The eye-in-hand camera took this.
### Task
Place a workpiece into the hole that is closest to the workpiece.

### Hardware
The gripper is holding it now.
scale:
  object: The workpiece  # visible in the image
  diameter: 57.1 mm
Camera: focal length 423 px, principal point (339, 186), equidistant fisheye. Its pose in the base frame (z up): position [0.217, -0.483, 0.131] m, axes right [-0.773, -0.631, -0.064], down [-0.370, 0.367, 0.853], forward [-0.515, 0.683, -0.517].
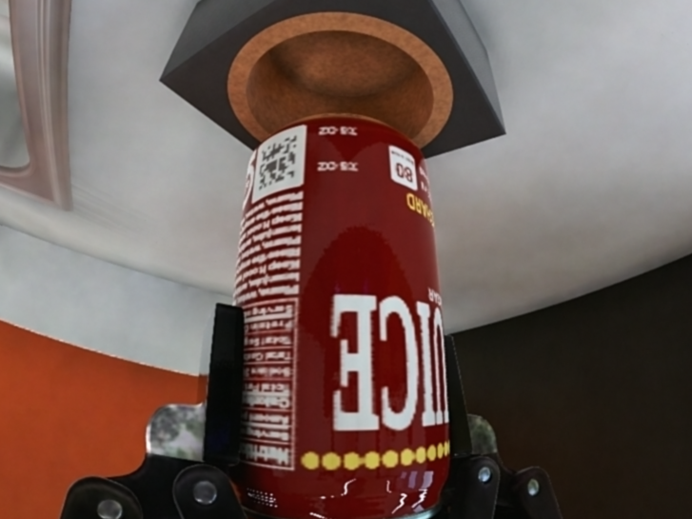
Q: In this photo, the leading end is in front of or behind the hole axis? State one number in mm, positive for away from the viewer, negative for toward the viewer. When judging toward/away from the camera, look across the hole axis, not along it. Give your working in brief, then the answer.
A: Leading end at (337, 159), hole at (339, 104)
Gap along the axis ≈ 8.4 mm
Pushed straight in, it lands at (339, 139)
Its miss has a component of 34.3 px away from the viewer
Scale that way ≈ 1.98 px/mm
Offset = 34.3 / 1.98 = 17.3 mm
Final answer: +17.3

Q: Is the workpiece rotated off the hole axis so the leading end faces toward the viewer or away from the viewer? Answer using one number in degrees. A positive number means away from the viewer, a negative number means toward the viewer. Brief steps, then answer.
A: Leading end at (337, 159)
50 mm back along its center line: (337, 311)
If it were straight, that would be at (325, 309)
The difference has a component of 0.5 px away from the viewer
At about 0.89 px/mm, that's 0.5 / 0.89 = 0.6 mm
Its tail end leans asin(0.6 / 50) = 1° that way, so its leading end points toward the viewer
Final answer: -1

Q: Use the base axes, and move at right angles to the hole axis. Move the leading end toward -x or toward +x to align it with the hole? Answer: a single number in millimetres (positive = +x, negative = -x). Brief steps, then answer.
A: Move to the right ≈ -1.0 mm, along [-0.81, -0.59, 0.00]
Move away from the viewer ≈ -17.3 mm, along [-0.59, 0.81, 0.00]
x: -1.0 × -0.81 + -17.3 × -0.59 = 11.0 mm
Final answer: +11.0

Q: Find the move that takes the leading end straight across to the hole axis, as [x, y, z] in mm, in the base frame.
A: [11.1, -13.4, 0.0]

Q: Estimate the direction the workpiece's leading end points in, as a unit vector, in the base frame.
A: [0.06, 0.03, -1.00]

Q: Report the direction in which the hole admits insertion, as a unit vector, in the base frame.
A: [0.00, 0.00, -1.00]

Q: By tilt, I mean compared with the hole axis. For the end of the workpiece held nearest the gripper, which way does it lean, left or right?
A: right

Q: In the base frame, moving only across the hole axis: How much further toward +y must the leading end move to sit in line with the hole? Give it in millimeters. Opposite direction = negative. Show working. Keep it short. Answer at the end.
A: Move to the right ≈ -1.0 mm, along [-0.81, -0.59, 0.00]
Move away from the viewer ≈ -17.3 mm, along [-0.59, 0.81, 0.00]
y: -1.0 × -0.59 + -17.3 × 0.81 = -13.4 mm
Final answer: -13.4
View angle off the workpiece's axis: 56°
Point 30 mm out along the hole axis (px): (331, 188)
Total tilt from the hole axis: 4°
